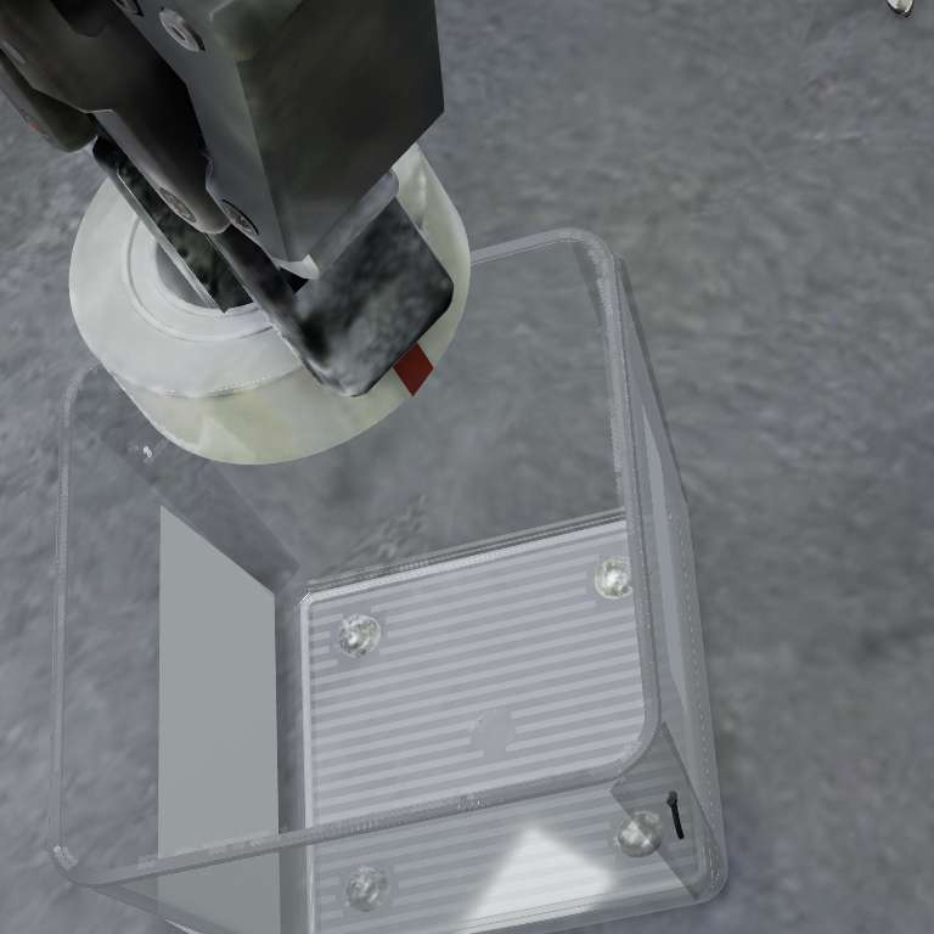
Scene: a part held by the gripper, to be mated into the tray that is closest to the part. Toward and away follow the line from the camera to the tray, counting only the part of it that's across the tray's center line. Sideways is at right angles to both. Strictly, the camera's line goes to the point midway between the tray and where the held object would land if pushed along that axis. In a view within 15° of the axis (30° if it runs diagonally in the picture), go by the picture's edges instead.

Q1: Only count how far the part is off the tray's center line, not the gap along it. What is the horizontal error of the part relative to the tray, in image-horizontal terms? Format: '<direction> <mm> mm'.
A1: right 18.2 mm

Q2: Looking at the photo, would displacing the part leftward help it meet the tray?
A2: Yes

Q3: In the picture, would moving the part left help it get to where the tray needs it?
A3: Yes
